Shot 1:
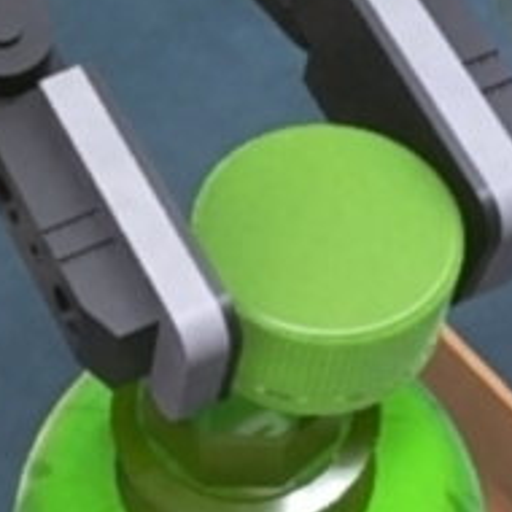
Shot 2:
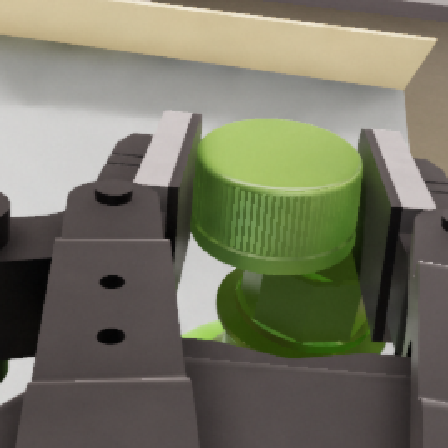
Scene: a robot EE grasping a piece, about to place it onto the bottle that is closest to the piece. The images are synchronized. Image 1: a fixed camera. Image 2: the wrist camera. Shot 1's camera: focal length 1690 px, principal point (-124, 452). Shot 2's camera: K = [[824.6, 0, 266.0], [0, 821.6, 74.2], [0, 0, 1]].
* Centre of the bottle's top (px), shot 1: (243, 357)
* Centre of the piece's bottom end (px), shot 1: (309, 303)
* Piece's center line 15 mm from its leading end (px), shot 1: (326, 230)
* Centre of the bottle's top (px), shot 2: (317, 248)
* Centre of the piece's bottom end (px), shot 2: (272, 228)
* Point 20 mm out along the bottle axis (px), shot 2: (340, 153)
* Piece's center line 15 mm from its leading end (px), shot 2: (280, 154)
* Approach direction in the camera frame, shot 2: [-0.18, 0.92, 0.35]
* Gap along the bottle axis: 3.4 mm
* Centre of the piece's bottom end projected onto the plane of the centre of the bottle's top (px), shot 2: (269, 243)
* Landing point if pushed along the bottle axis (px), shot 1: (308, 317)
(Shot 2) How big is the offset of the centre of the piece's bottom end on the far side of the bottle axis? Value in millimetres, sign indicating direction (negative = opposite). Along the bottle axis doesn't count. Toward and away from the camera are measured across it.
-2.5
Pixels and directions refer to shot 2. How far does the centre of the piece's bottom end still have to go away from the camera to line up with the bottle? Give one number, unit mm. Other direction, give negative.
2.5
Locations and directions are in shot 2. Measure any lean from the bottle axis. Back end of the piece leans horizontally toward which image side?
Left
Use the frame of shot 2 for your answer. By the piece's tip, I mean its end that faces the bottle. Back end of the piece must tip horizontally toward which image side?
Right
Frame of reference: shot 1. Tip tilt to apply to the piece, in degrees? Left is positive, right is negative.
-5°
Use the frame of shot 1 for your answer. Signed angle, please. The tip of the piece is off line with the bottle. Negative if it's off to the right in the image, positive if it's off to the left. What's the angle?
5°
